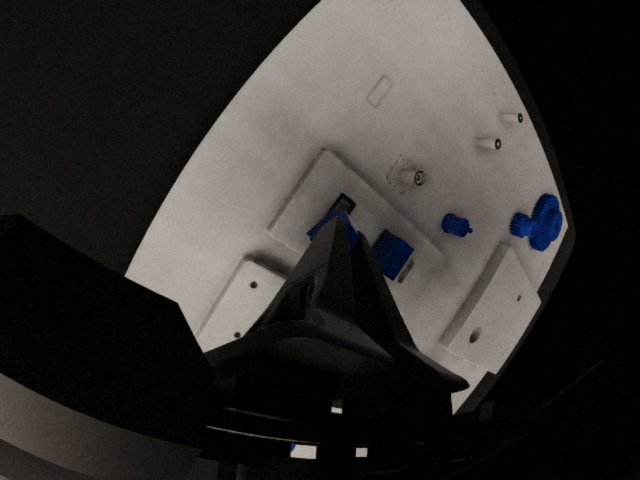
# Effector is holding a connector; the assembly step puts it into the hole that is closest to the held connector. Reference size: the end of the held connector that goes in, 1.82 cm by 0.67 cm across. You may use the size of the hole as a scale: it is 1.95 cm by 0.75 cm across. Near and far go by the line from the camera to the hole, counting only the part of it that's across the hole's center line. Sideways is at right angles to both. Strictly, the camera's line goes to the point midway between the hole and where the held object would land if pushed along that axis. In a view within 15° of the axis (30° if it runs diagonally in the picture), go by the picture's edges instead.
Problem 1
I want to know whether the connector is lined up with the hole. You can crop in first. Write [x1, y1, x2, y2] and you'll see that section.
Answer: [260, 140, 380, 260]
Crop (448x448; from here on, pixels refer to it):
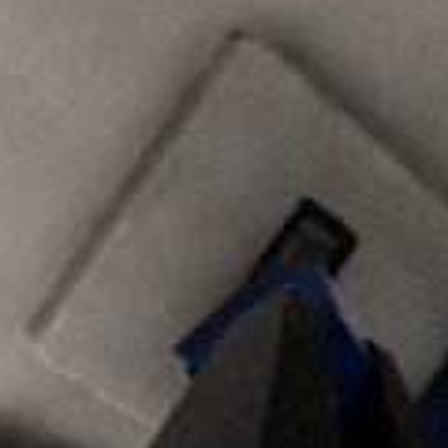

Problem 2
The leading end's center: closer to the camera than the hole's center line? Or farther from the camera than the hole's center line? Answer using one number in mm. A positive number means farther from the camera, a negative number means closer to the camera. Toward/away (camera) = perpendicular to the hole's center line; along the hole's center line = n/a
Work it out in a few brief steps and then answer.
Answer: Leading end at (236, 321), hole at (284, 288)
Gap along the axis ≈ 2.7 mm
Pushed straight in, it lands at (228, 316)
Its miss has a component of 36.3 px closer to the camera
Scale that way ≈ 6.46 px/mm
Offset = 36.3 / 6.46 = 5.6 mm
Answer: -5.6

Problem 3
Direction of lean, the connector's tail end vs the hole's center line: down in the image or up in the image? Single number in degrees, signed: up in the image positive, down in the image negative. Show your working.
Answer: Leading end at (236, 321)
10 mm back along its center line: (269, 340)
If it were straight, that would be at (269, 341)
The difference has a component of 1.4 px up in the image
At about 8.03 px/mm, that's 1.4 / 8.03 = 0.2 mm
Its tail end leans asin(0.2 / 10) = 1° that way, so its leading end points down in the image
Answer: 1

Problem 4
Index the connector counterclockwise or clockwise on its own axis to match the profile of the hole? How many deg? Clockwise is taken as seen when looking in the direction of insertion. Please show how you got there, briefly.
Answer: Across its leading end, its midline runs from (185, 367) to (286, 276)
Matched to the hole, that would run from (198, 379) to (274, 264)
So it's rolled about 16° clockwise
Answer: Counterclockwise, 16°

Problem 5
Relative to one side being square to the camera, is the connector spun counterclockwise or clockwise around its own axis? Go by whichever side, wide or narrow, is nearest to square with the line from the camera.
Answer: Clockwise
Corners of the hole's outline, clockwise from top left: (305, 215), (342, 245), (264, 361), (224, 334)
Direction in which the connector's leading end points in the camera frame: [-0.40, -0.27, 0.87]
